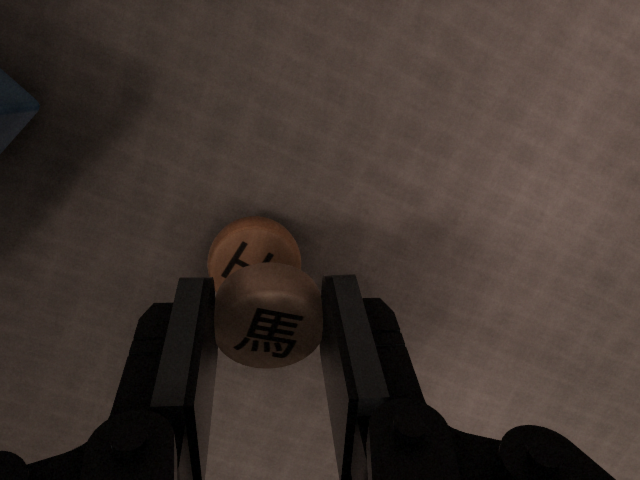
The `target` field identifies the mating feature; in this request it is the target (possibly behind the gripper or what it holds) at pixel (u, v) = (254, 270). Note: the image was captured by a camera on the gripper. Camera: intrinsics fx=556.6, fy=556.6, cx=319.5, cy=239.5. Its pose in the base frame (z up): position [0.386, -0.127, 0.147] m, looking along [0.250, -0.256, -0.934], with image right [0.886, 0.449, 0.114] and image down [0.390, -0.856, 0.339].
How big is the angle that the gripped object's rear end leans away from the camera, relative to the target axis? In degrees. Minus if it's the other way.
17.5
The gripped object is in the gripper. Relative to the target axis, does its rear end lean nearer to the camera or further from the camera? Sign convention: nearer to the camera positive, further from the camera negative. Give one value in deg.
-17.5
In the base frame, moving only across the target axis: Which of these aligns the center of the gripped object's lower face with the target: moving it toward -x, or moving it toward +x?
-x
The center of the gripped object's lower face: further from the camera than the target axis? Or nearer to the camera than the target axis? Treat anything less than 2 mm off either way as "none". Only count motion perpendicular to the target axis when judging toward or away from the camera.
none
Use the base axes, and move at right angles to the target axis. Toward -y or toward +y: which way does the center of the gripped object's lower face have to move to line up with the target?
-y
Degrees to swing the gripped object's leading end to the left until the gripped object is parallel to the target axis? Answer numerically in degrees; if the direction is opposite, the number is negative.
1.2
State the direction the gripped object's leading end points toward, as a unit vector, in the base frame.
[-0.12, 0.28, -0.95]
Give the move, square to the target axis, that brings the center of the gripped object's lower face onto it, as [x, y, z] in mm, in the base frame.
[-2.5, -1.9, 0.0]
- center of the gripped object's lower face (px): [268, 300]
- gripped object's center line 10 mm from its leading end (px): [269, 332]
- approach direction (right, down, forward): [-0.11, -0.34, 0.93]
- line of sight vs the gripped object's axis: 43.6°
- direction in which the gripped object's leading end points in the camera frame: [-0.09, -0.61, 0.79]
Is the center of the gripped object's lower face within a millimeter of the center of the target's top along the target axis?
no
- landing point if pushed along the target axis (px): [266, 268]
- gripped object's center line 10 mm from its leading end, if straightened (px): [269, 321]
